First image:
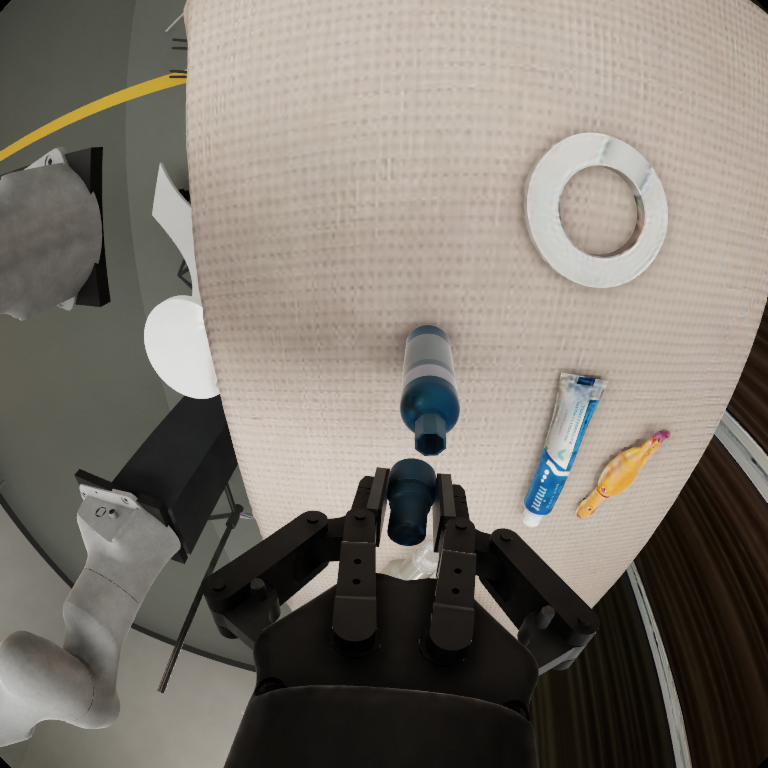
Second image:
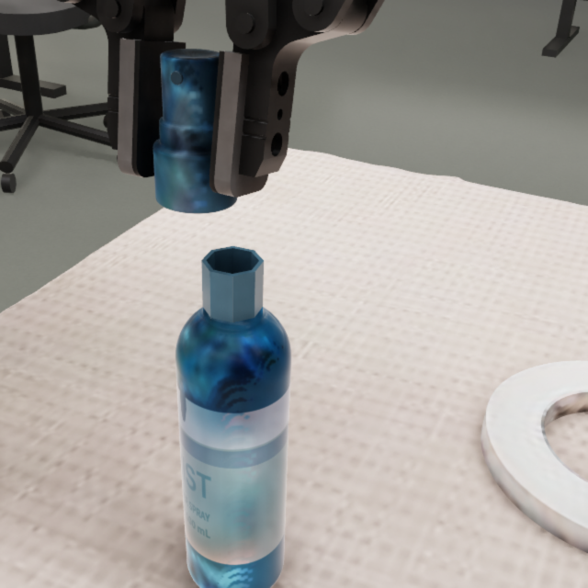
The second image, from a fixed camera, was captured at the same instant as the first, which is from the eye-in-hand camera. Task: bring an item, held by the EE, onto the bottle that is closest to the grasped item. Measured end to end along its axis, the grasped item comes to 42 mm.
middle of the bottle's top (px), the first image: (430, 444)
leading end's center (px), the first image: (413, 475)
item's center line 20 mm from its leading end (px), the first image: (411, 502)
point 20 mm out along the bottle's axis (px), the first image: (430, 468)
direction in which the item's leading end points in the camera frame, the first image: [0.11, -0.46, 0.88]
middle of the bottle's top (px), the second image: (232, 260)
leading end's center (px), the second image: (196, 199)
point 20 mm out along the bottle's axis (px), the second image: (232, 200)
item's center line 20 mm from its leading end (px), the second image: (195, 133)
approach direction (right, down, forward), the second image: [-0.03, 0.86, 0.51]
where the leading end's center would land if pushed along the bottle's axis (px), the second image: (198, 260)
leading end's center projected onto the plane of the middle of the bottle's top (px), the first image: (414, 450)
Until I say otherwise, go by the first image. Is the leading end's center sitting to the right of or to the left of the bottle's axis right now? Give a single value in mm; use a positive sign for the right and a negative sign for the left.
-9.3
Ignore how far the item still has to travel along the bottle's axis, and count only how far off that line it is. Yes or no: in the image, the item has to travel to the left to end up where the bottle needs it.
No
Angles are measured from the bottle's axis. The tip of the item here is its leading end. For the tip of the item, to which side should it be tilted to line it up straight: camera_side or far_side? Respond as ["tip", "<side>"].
["tip", "camera_side"]
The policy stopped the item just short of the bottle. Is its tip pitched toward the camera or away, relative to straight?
Its tip is pitched away from the camera.
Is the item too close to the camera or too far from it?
Too far
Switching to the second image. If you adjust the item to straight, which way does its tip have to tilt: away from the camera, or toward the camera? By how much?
Away from the camera, 3 degrees
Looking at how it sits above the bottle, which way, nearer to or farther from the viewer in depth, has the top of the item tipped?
Away from the viewer
